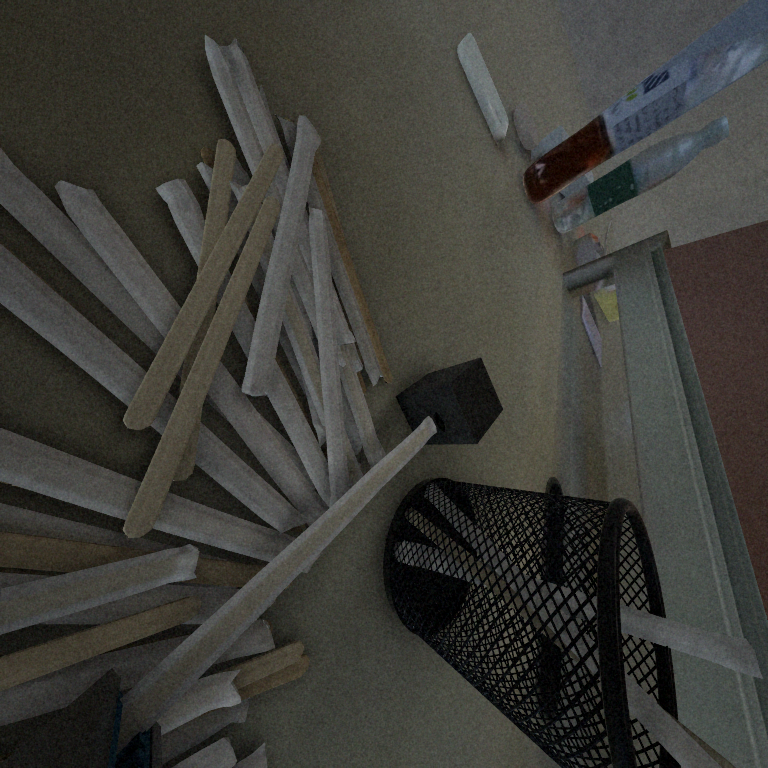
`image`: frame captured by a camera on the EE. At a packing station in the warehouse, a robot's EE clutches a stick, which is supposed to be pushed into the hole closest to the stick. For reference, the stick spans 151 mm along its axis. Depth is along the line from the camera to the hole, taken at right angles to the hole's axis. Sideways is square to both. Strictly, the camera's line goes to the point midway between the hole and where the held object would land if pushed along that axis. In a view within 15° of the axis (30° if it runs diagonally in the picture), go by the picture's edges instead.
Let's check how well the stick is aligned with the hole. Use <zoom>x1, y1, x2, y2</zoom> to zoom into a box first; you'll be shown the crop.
<zoom>380, 370, 480, 470</zoom>
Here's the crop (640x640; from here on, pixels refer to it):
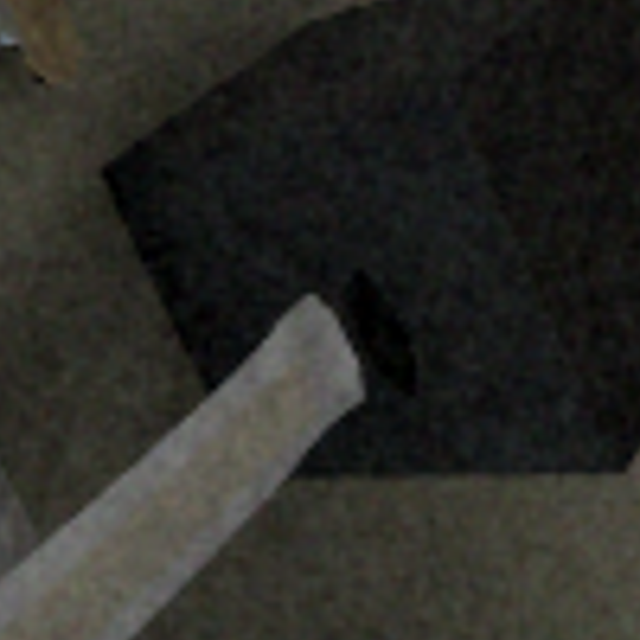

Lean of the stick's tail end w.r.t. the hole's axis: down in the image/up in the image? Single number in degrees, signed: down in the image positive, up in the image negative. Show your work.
Leading end at (340,342)
30 mm back along its center line: (122,552)
If it were straight, that would be at (120,550)
The difference has a component of 2.7 px down in the image
At about 14.09 px/mm, that's 2.7 / 14.09 = 0.2 mm
Its tail end leans asin(0.2 / 30) = 0° that way
=> 0

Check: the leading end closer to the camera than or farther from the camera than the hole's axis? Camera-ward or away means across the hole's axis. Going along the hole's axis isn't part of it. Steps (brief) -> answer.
Leading end at (340,342), hole at (381,332)
Gap along the axis ≈ 7.4 mm
Pushed straight in, it lands at (385,299)
Its miss has a component of 26.3 px closer to the camera
Scale that way ≈ 7.86 px/mm
Offset = 26.3 / 7.86 = 3.3 mm
=> closer
